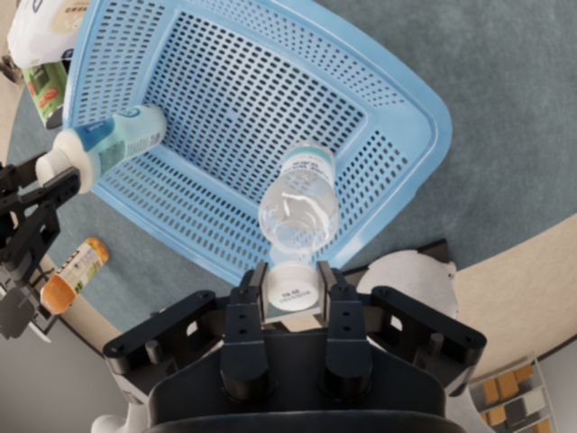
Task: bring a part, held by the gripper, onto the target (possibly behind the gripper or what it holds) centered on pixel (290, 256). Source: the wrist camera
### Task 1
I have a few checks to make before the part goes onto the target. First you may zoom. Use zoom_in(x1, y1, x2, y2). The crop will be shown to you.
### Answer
zoom_in(240, 250, 340, 350)
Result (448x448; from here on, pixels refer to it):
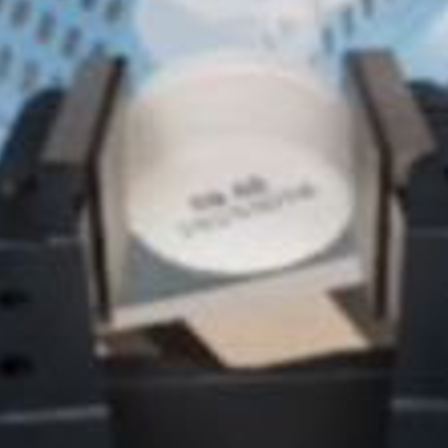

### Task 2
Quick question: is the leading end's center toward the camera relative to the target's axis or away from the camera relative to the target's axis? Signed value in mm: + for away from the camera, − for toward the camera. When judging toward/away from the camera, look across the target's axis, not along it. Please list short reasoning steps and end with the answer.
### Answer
Leading end at [236, 125], target at [225, 27]
Gap along the axis ≈ 8.2 mm
Pushed straight on, it lands at [244, 84]
Its miss has a component of 51.4 px away from the camera
Scale that way ≈ 5.28 px/mm
Offset = 51.4 / 5.28 = 9.7 mm
Answer: 9.7

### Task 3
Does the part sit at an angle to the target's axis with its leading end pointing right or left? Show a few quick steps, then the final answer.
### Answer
Leading end at [236, 125]
10 mm back along its center line: [239, 184]
If it were straight, that would be at [226, 181]
The difference has a component of 13.3 px right
At about 7.82 px/mm, that's 13.3 / 7.82 = 1.7 mm
Its tail end leans asin(1.7 / 10) = 10° that way, so its leading end points left
Answer: Left

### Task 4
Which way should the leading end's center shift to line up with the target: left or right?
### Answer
Left
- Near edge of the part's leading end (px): [254, 47]
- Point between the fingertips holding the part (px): [237, 134]
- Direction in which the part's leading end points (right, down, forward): [-0.02, -0.58, 0.81]
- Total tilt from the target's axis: 10 deg
